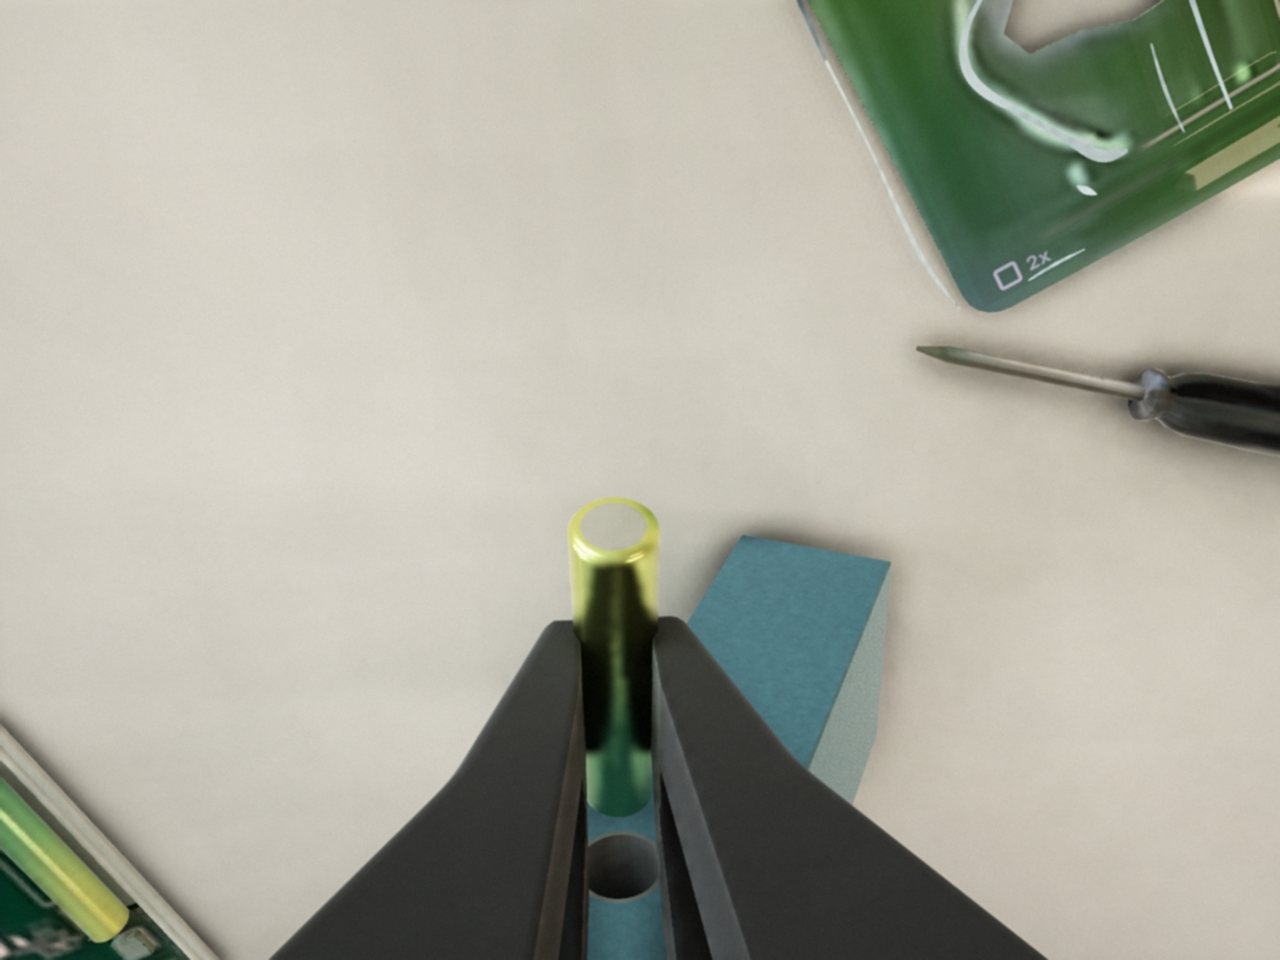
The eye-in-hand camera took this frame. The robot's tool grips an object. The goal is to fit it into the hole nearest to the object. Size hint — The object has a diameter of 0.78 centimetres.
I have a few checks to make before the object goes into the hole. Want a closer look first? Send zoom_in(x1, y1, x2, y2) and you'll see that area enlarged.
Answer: zoom_in(350, 450, 860, 960)
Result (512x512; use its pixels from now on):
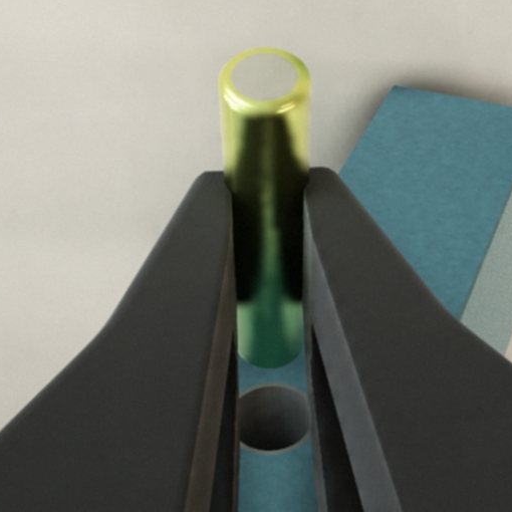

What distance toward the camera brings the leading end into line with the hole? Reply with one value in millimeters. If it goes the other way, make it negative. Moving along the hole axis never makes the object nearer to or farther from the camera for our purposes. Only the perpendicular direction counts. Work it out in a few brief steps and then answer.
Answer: Leading end at x=270, y=342, hole at x=270, y=417
Gap along the axis ≈ 11.8 mm
Pushed straight in, it lands at x=274, y=420
Its miss has a component of 2.8 px toward the camera
Scale that way ≈ 6.86 px/mm
Offset = 2.8 / 6.86 = 0.4 mm
Final answer: -0.4

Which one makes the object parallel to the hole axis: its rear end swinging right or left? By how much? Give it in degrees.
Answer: 1° left

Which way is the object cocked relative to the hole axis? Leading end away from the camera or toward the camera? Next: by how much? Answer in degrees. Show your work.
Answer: If it were straight, the object would be seen about 46° from end-on
It's seen about 31° from end-on
Its rear end leans 46 - 31 = 15° toward the camera, so its leading end points away from the camera
Final answer: 15° away

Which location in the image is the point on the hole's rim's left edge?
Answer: x=229, y=420

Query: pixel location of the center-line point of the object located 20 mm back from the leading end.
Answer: x=267, y=231

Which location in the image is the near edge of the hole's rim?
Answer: x=272, y=450

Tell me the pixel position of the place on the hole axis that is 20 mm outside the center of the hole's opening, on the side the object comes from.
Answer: x=262, y=282
